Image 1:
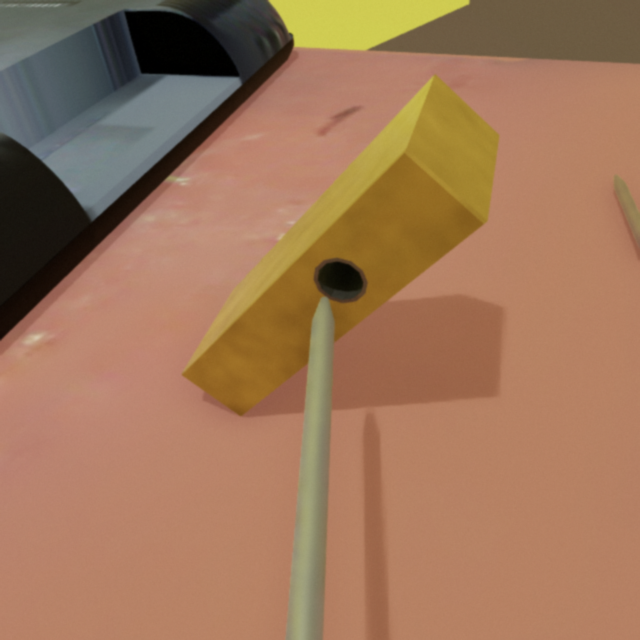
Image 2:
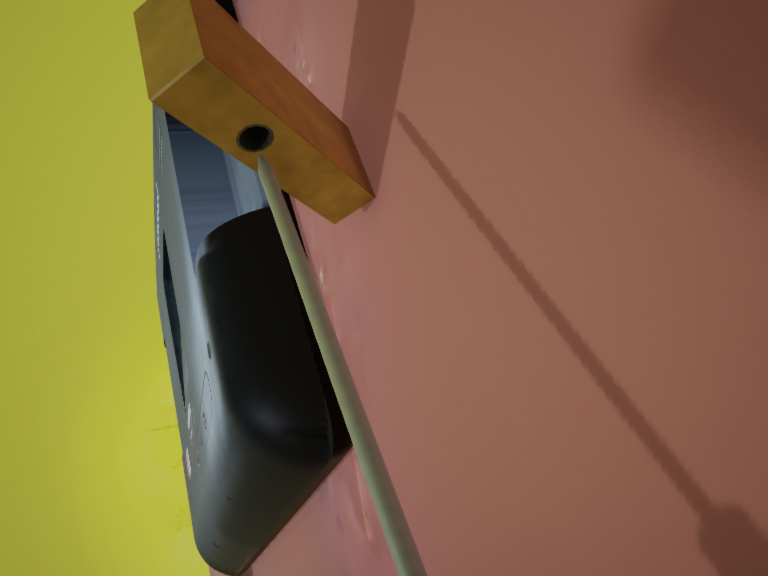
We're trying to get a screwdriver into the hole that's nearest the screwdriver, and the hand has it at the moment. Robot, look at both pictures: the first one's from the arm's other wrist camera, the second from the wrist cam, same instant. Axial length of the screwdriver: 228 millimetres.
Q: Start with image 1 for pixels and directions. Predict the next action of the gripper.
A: Swing the screwdriver's tail end 11° left and 7° to the far side, pivoting on its leading end. Then push it straight in.
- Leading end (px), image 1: (324, 299)
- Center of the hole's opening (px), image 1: (340, 281)
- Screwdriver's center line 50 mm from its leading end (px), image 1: (310, 532)
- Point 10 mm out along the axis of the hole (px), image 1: (326, 313)
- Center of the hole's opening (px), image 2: (255, 138)
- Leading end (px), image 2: (260, 157)
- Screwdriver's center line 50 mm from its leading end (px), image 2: (304, 277)
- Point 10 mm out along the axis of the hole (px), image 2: (262, 164)
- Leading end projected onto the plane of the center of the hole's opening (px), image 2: (256, 142)
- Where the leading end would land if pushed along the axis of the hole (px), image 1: (332, 282)
